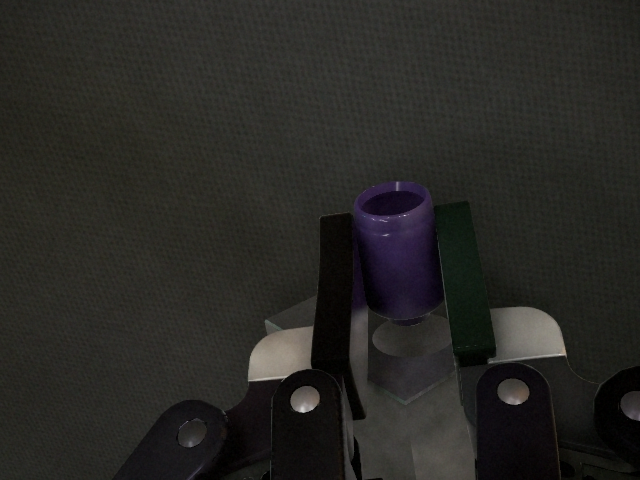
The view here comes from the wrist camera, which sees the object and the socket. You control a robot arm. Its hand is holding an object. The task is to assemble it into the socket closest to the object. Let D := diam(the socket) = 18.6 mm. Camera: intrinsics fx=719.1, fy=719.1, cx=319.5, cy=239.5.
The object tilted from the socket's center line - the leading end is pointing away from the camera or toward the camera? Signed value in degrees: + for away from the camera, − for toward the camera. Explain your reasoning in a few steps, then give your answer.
Leading end at (408, 313)
20 mm back along its center line: (397, 238)
If it were straight, that would be at (397, 231)
The difference has a component of 5.5 px toward the camera
At about 1.82 px/mm, that's 5.5 / 1.82 = 3.0 mm
Its tail end leans asin(3.0 / 20) = 9° that way, so its leading end points away from the camera
Final answer: +9

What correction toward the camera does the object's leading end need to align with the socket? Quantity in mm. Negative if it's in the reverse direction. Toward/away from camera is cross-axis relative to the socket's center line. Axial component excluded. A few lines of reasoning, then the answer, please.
Leading end at (408, 313), socket at (414, 334)
Gap along the axis ≈ 3.7 mm
Pushed straight in, it lands at (410, 328)
Its miss has a component of 6.4 px away from the camera
Scale that way ≈ 2.27 px/mm
Offset = 6.4 / 2.27 = 2.8 mm
Final answer: +2.8

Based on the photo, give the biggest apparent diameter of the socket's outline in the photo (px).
84 px

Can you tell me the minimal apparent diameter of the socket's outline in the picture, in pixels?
43 px

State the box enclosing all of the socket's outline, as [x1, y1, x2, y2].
[372, 313, 456, 357]

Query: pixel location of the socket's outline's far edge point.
(411, 314)

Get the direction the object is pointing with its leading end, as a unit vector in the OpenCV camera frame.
[0.18, 0.84, 0.51]

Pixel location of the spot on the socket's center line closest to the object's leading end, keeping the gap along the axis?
(412, 319)

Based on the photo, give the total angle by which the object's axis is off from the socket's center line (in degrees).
9°

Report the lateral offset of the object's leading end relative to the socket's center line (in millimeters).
2.9 mm
